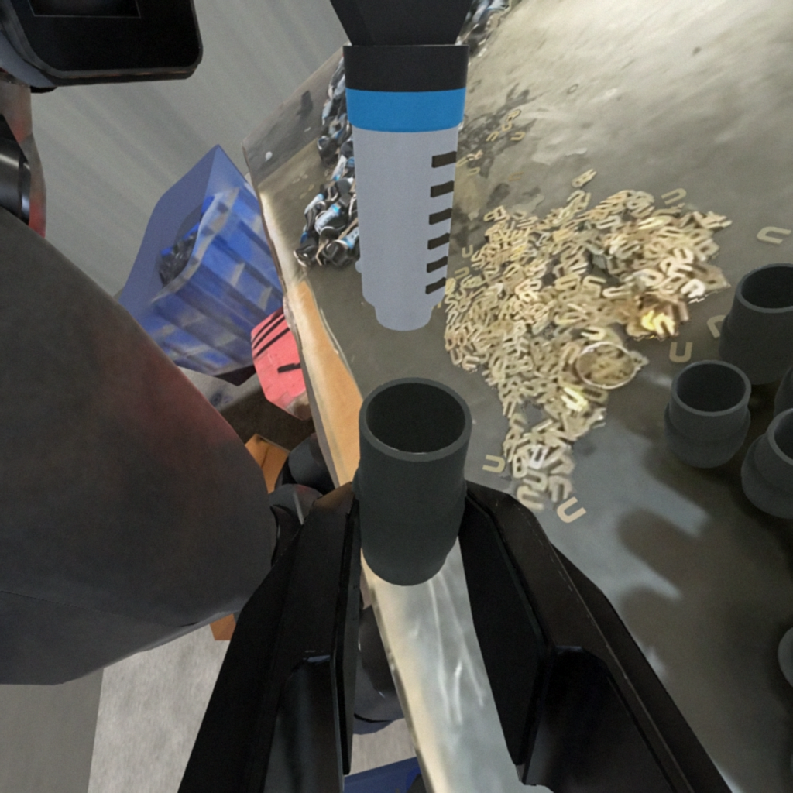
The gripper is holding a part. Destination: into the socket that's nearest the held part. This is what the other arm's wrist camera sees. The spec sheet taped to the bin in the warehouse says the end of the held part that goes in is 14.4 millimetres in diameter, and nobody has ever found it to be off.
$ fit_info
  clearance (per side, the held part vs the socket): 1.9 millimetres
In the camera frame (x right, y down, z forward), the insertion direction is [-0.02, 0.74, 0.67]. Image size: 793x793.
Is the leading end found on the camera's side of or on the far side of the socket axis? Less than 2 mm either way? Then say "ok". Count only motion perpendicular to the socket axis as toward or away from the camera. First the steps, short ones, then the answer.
Leading end at (403, 316), socket at (415, 412)
Gap along the axis ≈ 12.4 mm
Pushed straight in, it lands at (401, 368)
Its miss has a component of 43.5 px away from the camera
Scale that way ≈ 3.38 px/mm
Offset = 43.5 / 3.38 = 12.9 mm
Final answer: far side
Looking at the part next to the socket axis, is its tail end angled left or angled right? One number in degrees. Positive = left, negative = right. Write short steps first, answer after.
Leading end at (403, 316)
30 mm back along its center line: (405, 123)
If it were straight, that would be at (409, 123)
The difference has a component of 4.5 px left
At about 7.34 px/mm, that's 4.5 / 7.34 = 0.6 mm
Its tail end leans asin(0.6 / 30) = 1° that way, so its leading end points right
Final answer: +1
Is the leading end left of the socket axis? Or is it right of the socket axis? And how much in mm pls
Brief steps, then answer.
Leading end at (403, 316), socket at (415, 412)
Gap along the axis ≈ 12.4 mm
Pushed straight in, it lands at (401, 368)
Its miss has a component of 16.2 px left
Scale that way ≈ 5.13 px/mm
Offset = 16.2 / 5.13 = 3.2 mm
Final answer: 3.2 mm left
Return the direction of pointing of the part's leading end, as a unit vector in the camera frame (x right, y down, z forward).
[0.00, 0.75, 0.67]
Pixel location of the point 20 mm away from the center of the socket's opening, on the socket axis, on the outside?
(422, 317)
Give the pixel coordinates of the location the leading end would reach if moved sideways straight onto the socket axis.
(419, 358)
